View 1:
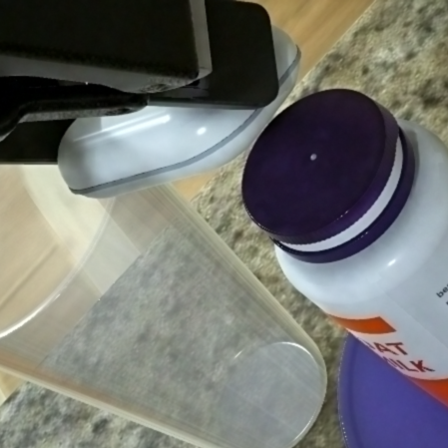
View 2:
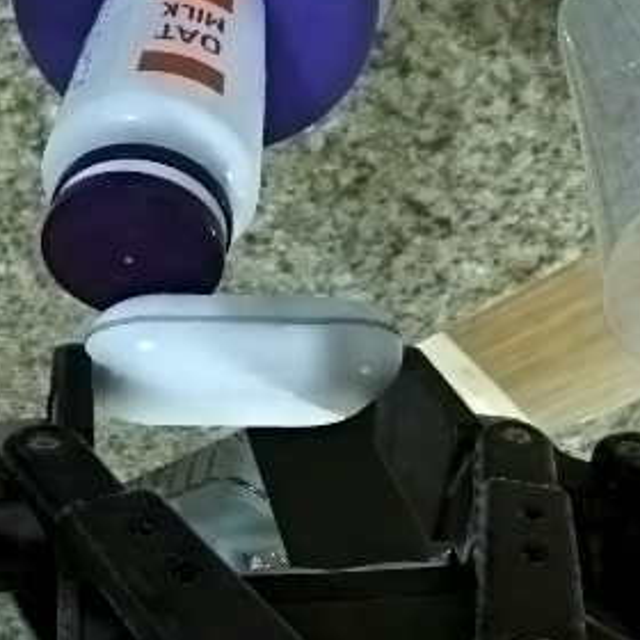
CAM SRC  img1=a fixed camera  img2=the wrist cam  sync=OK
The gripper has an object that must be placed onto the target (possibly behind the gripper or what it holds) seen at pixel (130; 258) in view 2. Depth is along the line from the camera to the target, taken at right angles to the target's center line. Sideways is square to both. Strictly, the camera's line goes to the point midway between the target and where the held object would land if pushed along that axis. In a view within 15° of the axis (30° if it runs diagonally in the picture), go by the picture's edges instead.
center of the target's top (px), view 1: (311, 159)
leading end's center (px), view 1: (198, 142)
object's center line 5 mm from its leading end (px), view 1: (186, 125)
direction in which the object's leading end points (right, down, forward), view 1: [0.53, 0.75, 0.40]
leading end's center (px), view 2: (238, 319)
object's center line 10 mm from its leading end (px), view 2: (239, 369)
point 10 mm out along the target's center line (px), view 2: (122, 293)
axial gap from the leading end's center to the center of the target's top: 12.5 mm
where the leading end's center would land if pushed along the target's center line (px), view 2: (242, 274)
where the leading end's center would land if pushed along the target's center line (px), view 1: (229, 169)
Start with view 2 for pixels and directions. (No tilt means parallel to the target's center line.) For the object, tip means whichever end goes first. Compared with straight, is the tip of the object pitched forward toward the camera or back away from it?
The tip is pitched forward toward the camera.
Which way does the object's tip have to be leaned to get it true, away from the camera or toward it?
Away
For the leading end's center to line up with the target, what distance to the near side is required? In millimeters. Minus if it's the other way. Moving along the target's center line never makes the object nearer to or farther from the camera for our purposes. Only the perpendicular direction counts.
-0.5
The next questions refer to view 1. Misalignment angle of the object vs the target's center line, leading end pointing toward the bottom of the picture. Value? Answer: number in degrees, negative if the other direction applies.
12
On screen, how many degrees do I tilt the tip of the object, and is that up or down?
12°, up
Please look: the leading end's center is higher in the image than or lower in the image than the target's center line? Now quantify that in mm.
14.3 mm lower
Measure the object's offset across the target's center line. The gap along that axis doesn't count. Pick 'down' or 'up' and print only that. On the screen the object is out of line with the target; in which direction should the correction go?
up
